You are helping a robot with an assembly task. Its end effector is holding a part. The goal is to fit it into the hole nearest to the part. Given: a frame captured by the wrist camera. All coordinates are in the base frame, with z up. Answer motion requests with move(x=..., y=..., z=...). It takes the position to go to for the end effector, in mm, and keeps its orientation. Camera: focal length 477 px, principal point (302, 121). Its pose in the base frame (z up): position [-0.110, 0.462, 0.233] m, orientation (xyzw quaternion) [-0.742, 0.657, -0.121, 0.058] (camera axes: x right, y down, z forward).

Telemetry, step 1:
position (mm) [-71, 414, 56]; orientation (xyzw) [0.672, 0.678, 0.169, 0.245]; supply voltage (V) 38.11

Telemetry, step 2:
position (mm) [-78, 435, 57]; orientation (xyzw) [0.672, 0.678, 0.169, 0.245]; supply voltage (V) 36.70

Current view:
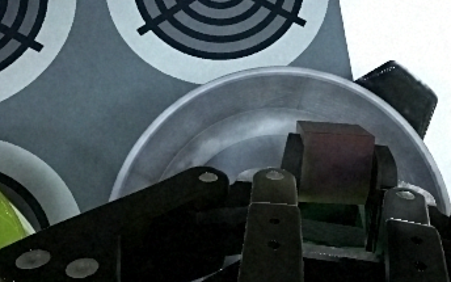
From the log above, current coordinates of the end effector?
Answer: [-78, 435, 57]
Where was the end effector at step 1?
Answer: [-71, 414, 56]
